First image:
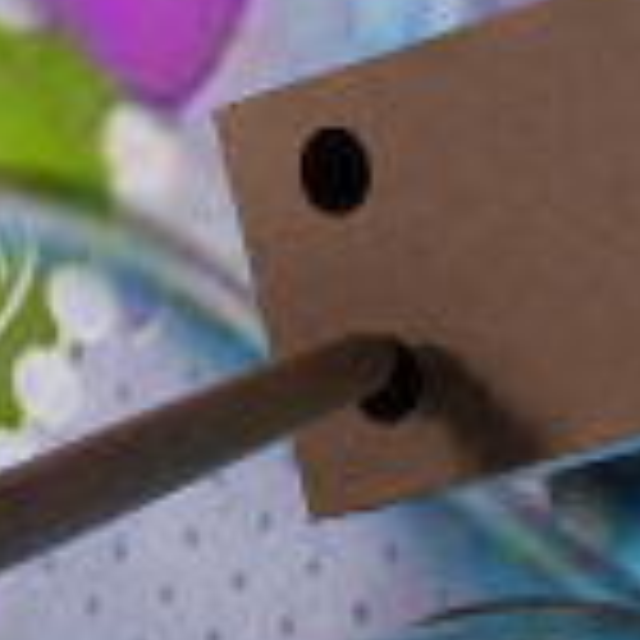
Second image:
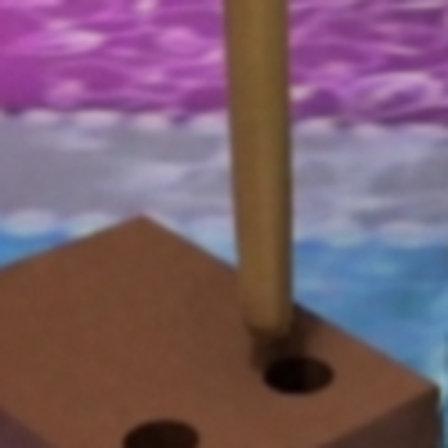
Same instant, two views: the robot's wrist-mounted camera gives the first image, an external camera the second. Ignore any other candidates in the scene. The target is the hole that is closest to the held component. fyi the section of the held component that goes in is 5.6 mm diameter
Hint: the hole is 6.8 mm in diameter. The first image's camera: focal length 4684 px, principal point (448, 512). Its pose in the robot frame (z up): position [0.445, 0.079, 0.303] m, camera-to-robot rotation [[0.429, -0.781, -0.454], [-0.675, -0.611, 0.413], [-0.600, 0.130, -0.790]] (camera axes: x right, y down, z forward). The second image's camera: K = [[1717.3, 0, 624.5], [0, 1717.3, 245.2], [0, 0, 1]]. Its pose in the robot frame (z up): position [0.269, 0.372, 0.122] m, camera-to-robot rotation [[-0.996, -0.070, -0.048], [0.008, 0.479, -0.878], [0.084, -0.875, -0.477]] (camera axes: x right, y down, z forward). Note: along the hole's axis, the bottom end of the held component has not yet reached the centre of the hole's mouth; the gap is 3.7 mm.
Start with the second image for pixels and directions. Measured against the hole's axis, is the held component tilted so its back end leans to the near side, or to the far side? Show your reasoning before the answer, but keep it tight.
If it were straight, the held component would be seen about 58° from end-on
It's seen about 71° from end-on
Its back end leans 71 - 58 = 13° to the far side, so its leading end points to the near side
Answer: far side
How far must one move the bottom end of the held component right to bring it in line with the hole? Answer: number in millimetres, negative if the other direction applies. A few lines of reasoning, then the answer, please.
Leading end at (267, 338), hole at (298, 375)
Gap along the axis ≈ 3.7 mm
Pushed straight in, it lands at (268, 370)
Its miss has a component of 30.3 px left
Scale that way ≈ 10.52 px/mm
Offset = 30.3 / 10.52 = 2.9 mm
Answer: 2.9
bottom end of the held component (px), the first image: (375, 356)
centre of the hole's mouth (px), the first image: (385, 380)
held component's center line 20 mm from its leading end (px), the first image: (254, 410)
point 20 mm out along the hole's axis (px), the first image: (213, 410)
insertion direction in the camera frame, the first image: [0.60, -0.13, 0.79]
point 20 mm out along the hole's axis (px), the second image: (297, 191)
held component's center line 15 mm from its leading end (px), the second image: (262, 186)
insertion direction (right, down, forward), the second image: [-0.08, 0.87, 0.48]
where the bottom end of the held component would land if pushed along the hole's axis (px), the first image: (406, 351)
